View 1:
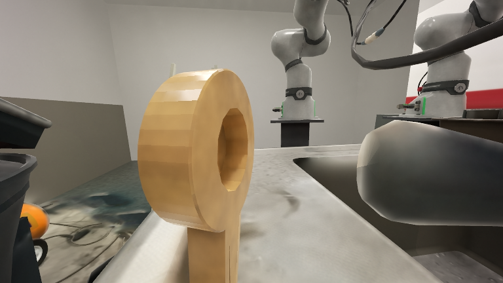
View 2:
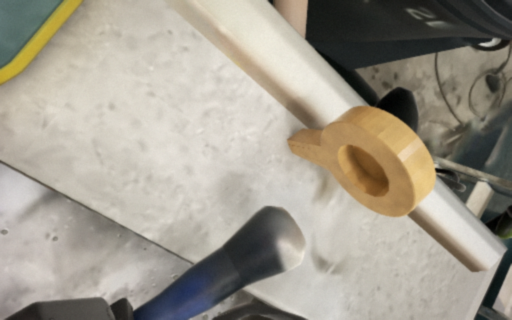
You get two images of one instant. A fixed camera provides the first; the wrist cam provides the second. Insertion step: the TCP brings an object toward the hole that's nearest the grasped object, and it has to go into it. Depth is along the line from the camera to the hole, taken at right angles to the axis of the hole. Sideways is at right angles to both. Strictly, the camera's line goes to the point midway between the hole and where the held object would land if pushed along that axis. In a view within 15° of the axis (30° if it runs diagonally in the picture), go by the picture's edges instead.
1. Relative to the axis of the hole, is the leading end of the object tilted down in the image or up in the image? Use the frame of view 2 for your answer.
Down
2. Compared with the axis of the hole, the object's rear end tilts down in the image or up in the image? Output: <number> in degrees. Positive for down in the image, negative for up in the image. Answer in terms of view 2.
-7.0
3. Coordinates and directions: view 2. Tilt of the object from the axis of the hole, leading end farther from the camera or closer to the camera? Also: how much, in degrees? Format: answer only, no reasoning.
0.8° closer
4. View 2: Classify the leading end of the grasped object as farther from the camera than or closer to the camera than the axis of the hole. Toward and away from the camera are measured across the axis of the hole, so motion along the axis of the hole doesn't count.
Farther
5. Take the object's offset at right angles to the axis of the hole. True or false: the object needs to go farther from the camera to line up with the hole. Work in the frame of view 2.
False
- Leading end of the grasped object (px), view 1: (366, 165)
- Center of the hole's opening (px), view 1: (236, 149)
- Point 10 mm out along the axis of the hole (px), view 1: (255, 149)
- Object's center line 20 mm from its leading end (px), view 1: (428, 174)
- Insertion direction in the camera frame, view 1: [-0.96, -0.02, 0.26]
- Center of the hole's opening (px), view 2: (361, 171)
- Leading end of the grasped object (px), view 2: (292, 227)
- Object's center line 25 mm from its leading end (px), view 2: (257, 250)
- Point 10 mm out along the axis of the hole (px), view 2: (351, 180)
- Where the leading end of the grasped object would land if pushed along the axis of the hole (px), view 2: (357, 173)
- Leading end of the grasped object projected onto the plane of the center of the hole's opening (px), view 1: (238, 158)
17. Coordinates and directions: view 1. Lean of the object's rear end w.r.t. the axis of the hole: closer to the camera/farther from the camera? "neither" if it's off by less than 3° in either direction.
Closer
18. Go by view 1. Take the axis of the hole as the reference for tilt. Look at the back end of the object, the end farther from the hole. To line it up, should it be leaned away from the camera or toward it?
Away
